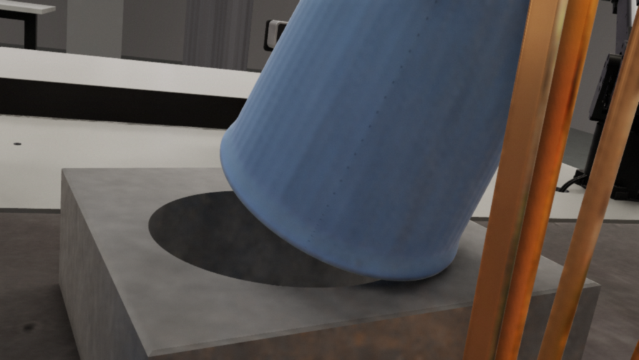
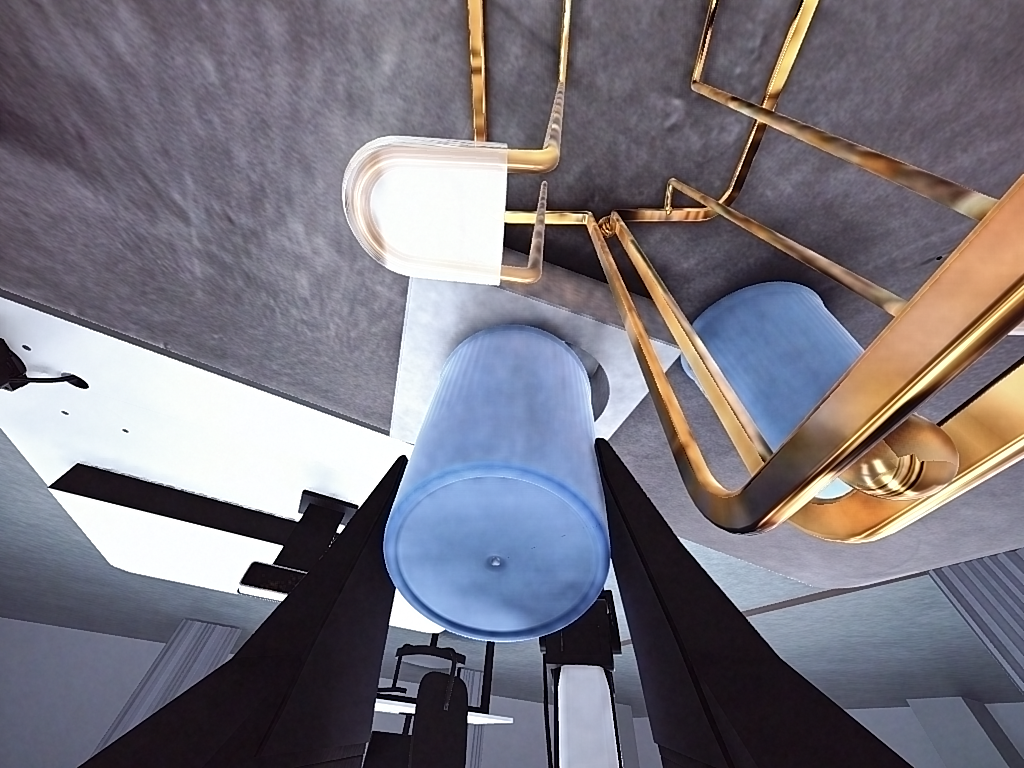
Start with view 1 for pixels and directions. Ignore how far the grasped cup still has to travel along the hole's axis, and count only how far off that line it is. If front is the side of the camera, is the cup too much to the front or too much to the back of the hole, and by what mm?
Too much to the back, 2.2 mm.
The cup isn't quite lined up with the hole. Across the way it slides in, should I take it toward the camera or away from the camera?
toward
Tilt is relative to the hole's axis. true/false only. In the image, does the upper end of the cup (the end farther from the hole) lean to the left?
false
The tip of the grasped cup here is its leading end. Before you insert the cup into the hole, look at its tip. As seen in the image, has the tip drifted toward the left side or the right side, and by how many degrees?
The left side, 16 degrees
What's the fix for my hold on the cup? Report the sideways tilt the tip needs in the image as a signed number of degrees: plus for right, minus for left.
16°
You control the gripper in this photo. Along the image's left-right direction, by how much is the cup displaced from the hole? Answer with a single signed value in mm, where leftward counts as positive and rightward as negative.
-17.4 mm
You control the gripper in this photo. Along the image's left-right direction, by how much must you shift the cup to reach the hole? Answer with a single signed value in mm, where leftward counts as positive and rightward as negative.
+17.4 mm
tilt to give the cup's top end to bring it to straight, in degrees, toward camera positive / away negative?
-16°
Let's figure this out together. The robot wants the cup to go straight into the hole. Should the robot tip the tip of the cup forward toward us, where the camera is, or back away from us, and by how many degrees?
Forward toward us, 16 degrees.
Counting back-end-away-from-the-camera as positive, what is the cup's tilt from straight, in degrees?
-16 degrees
